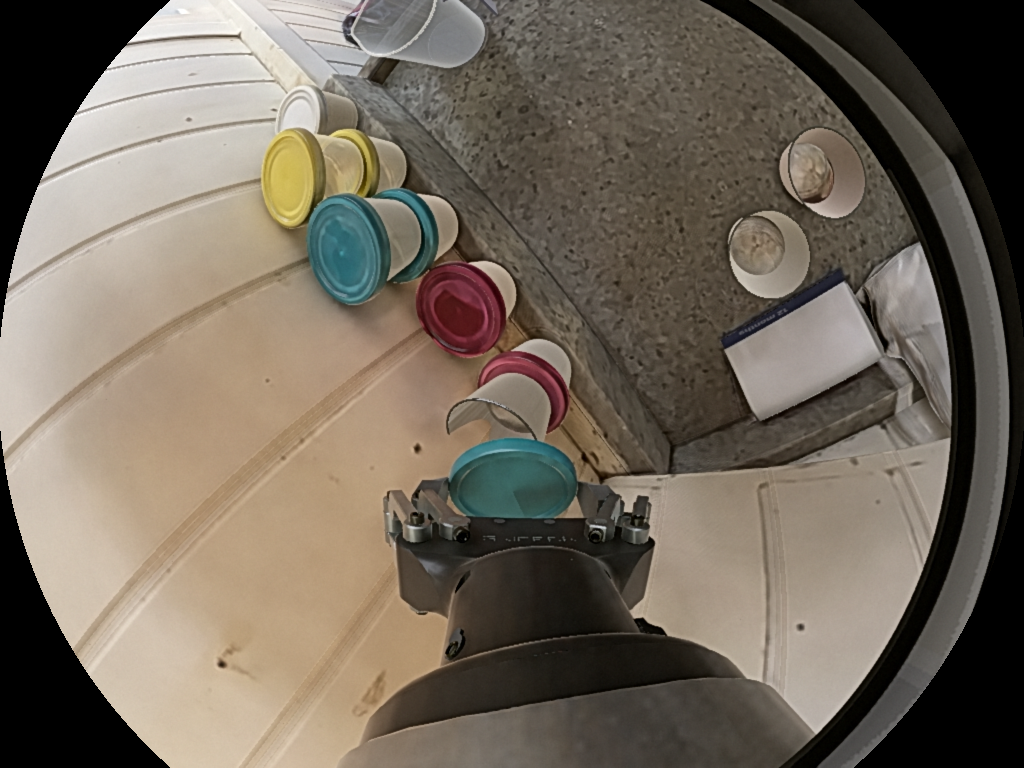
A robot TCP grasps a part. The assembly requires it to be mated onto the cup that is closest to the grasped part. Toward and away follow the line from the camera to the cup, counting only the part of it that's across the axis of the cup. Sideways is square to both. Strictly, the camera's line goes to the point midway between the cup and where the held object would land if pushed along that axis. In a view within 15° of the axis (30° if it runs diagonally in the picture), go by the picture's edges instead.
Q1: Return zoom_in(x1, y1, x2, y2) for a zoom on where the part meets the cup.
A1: zoom_in(420, 310, 740, 630)
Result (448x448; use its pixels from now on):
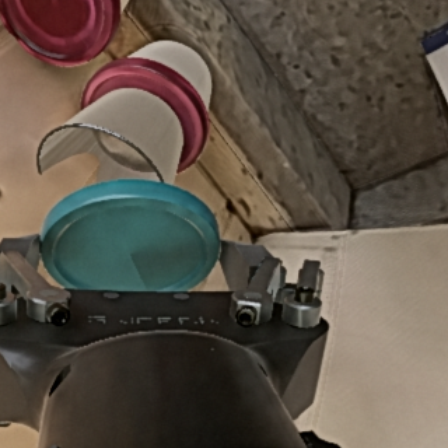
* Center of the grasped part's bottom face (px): x=129, y=243
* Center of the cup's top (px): x=98, y=186
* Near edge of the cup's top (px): x=124, y=139
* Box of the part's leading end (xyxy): [39, 179, 219, 291]
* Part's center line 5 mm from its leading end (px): x=130, y=251
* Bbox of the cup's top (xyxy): [36, 124, 168, 239]
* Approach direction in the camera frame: [0.39, -0.51, 0.76]
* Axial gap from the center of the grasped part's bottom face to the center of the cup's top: 32.4 mm
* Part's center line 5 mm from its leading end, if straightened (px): x=125, y=251

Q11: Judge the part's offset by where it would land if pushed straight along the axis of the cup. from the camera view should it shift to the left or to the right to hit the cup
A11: to the left

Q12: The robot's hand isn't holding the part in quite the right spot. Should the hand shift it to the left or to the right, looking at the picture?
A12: It should shift it to the left.

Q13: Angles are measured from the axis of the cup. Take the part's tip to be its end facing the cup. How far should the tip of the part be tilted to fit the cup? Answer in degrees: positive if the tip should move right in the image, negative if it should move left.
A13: +23°

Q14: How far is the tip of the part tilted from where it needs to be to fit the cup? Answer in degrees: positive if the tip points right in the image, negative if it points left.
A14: -23°

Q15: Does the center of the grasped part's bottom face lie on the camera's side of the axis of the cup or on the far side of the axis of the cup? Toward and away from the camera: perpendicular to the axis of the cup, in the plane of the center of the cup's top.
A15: Camera's side

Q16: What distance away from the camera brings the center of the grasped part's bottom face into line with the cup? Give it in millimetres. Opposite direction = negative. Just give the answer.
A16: 15.5
